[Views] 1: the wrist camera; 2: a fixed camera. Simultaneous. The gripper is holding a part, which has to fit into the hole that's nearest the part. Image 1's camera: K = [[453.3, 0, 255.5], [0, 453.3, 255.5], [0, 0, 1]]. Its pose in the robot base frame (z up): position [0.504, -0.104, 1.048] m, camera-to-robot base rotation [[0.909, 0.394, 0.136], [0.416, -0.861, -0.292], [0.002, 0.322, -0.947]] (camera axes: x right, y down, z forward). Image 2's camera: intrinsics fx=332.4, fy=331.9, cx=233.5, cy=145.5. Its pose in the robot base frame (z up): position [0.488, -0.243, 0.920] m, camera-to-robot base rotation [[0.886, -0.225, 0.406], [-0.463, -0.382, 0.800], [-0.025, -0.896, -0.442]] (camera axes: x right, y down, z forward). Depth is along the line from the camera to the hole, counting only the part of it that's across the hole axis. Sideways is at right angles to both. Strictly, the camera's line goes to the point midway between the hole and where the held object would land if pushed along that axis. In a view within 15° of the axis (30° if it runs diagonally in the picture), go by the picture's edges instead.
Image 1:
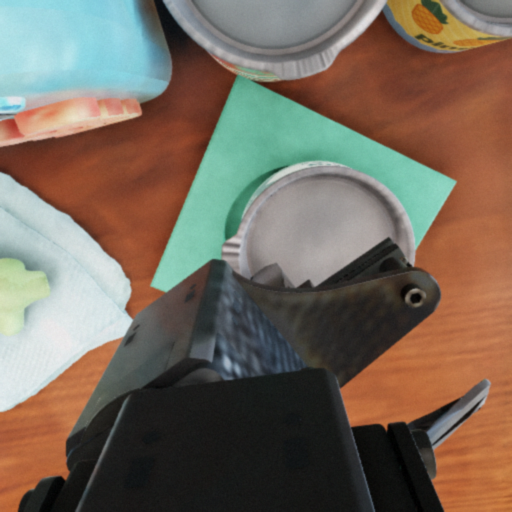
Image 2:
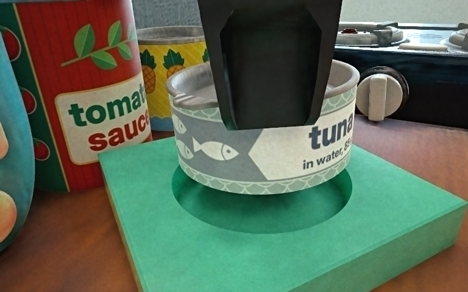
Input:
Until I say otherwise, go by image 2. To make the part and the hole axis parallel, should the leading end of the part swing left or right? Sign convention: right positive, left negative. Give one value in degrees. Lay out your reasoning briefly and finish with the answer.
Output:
Leading end at x=262, y=148
10 mm back along its center line: x=261, y=125
If it were straight, that would be at x=262, y=125
The difference has a component of 1.1 px left
At about 2.64 px/mm, that's 1.1 / 2.64 = 0.4 mm
Its tail end leans asin(0.4 / 10) = 2° that way, so its leading end points right
Answer: -2
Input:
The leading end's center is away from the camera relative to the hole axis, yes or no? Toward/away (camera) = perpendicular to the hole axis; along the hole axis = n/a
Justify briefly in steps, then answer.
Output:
Image 2: leading end at x=262, y=148, hole at x=260, y=174
Image 1: leading end at x=315, y=238, hole at x=298, y=240
Let g be the gap along the axis, d the offset away from image 2's camera, and s the offset to the right in image 2
s ≈ 0.7 mm
In image 2 it looks 10.2 mm out along the axis: 0.86 g + 0.52 d = 10.2
In image 1 it looks 7.2 mm across the axis (right is positive): 0.97 d + 0.26 s = 7.2
Solving: g = 7.5 mm, d = 7.2 mm
Answer: yes
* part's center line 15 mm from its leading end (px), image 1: x=319, y=247
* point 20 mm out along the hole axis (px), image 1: x=302, y=254
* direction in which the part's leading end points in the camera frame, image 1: [0.01, -0.28, 0.96]
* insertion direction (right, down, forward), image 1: [0.00, -0.32, 0.95]
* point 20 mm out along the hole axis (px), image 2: x=260, y=126
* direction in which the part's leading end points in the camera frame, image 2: [0.07, 0.90, 0.43]
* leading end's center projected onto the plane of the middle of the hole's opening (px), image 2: x=262, y=165
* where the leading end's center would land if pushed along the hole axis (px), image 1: x=312, y=233
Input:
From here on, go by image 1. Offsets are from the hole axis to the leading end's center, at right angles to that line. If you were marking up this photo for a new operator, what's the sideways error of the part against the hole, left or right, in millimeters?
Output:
Right, 7.3 mm
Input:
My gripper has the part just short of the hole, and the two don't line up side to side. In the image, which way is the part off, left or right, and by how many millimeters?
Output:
Right, 7.3 mm
